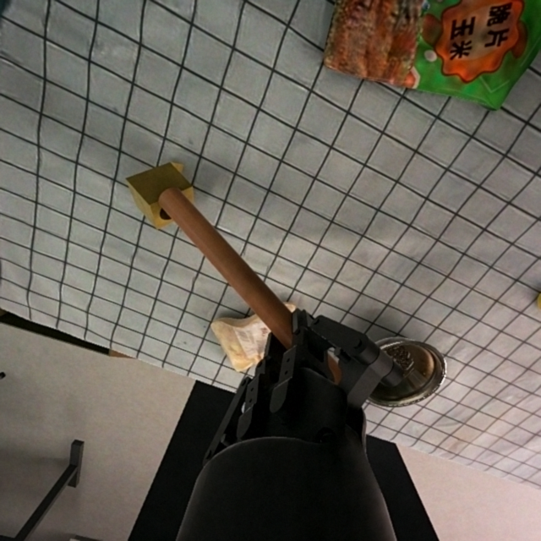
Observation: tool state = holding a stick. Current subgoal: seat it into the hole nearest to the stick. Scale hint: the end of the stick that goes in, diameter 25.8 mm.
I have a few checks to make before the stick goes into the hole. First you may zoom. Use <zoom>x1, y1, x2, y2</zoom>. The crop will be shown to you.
<zoom>120, 130, 230, 240</zoom>
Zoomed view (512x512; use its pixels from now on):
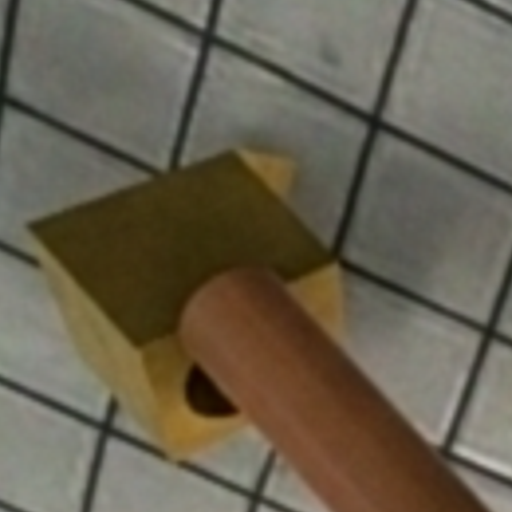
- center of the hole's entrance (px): (239, 373)
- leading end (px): (232, 313)
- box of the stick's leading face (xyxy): [177, 265, 283, 358]
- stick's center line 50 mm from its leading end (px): (373, 470)
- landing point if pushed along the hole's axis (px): (232, 313)
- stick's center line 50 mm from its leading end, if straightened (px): (374, 468)
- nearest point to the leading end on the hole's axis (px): (239, 373)
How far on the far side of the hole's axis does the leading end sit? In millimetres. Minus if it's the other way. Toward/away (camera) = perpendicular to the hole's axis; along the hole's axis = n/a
-17.9
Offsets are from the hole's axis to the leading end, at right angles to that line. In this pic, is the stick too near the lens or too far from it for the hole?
Too near
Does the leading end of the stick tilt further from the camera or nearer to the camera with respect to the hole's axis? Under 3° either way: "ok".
ok
